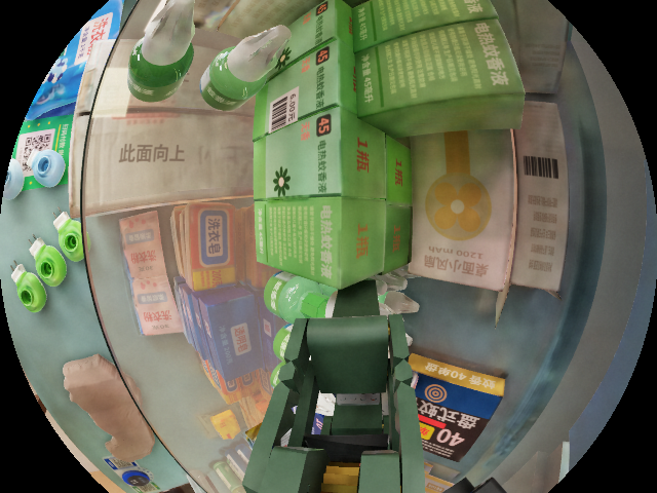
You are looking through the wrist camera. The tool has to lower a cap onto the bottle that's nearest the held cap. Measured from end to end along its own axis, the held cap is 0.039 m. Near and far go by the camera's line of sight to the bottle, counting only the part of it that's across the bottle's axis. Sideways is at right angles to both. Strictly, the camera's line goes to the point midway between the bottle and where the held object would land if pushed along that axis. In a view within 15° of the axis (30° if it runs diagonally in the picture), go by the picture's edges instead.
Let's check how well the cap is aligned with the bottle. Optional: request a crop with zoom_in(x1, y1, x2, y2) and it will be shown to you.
zoom_in(280, 240, 390, 350)
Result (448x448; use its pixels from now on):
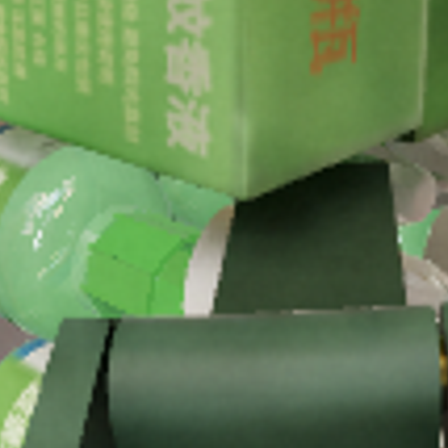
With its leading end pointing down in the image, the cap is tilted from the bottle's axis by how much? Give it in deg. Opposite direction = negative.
9
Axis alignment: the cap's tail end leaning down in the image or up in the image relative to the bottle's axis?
Up
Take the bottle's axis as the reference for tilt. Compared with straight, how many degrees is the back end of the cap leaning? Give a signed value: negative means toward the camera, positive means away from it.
+9°
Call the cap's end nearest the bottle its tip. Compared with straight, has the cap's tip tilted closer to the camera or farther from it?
Closer to the camera.
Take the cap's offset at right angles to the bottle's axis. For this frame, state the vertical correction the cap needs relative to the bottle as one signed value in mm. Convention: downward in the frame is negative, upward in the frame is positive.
-4 mm
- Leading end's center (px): (223, 281)
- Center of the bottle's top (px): (188, 290)
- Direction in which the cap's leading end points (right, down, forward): [-0.86, -0.05, 0.51]
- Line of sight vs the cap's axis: 63°
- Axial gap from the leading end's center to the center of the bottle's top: 6 mm
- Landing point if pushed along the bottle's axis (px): (196, 270)
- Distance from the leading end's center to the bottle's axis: 4 mm
